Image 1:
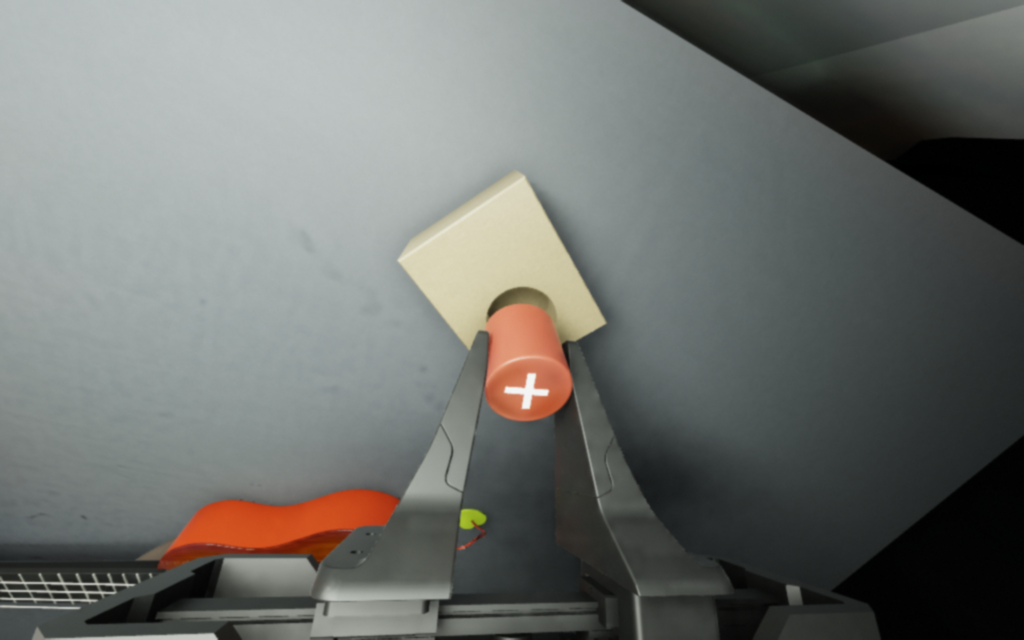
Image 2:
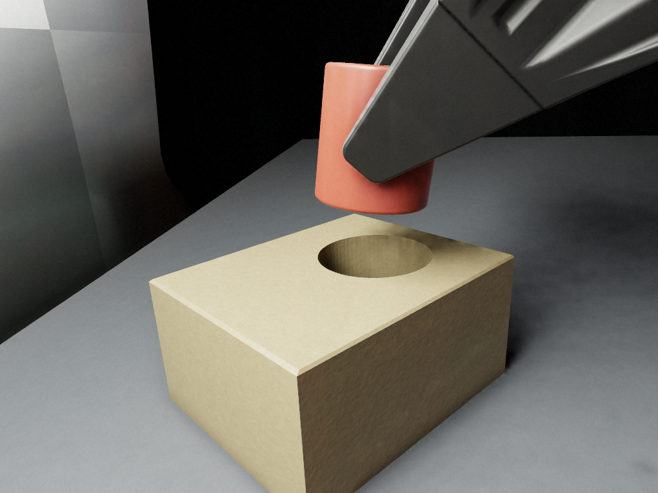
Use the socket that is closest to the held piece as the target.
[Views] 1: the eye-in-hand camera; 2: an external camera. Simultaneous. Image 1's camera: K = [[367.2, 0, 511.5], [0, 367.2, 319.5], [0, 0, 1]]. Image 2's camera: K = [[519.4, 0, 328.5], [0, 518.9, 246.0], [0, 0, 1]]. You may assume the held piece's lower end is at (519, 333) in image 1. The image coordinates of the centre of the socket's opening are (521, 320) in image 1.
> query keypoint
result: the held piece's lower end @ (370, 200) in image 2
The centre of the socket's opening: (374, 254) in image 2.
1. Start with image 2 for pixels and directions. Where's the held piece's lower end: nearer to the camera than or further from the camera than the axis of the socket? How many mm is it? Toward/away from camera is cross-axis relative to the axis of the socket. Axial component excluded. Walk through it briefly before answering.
Image 2: leading end at (370, 200), socket at (374, 254)
Image 1: leading end at (519, 333), socket at (521, 320)
Let g be the gap along the axis, d the offset away from image 2's camera, and s the offset to the right in image 2
s ≈ -0.8 mm
In image 2 it looks 13.5 mm out along the axis: 0.93 g + 0.37 d = 13.5
In image 1 it looks -2.2 mm across the axis (right is positive): 0.87 d - 0.5 s = -2.2
Solving: g = 15.7 mm, d = -3.0 mm
=> 3.0 mm nearer

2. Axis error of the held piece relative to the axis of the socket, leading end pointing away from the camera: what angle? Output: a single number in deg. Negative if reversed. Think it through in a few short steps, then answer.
If it were straight, the held piece would be seen about 74° from end-on
It's seen about 77° from end-on
Its back end leans 77 - 74 = 3° further from the camera, so its leading end points nearer to the camera
=> -3

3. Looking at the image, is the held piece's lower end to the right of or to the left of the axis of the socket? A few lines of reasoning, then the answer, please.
Leading end at (370, 200), socket at (374, 254)
Gap along the axis ≈ 15.8 mm
Pushed straight in, it lands at (371, 258)
Its miss has a component of 3.1 px to the left
Scale that way ≈ 3.77 px/mm
Offset = 3.1 / 3.77 = 0.8 mm
=> left

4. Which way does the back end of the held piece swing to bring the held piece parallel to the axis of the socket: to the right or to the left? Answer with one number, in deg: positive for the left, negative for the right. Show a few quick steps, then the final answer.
Leading end at (370, 200)
30 mm back along its center line: (383, 76)
If it were straight, that would be at (368, 76)
The difference has a component of 14.9 px to the right
At about 4.31 px/mm, that's 14.9 / 4.31 = 3.5 mm
Its back end leans asin(3.5 / 30) = 7° that way, so its leading end points to the left
=> 7
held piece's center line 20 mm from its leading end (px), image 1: (526, 366)
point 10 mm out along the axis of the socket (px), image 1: (524, 330)
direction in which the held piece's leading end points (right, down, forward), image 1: [-0.10, -0.54, 0.84]
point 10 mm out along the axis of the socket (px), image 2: (374, 218)
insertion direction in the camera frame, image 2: [0.04, 0.94, 0.35]
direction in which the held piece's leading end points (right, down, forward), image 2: [-0.07, 0.94, 0.32]
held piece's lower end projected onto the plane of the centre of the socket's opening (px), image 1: (515, 317)

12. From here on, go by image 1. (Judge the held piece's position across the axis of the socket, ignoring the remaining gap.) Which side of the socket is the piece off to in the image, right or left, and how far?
Left, 2.3 mm
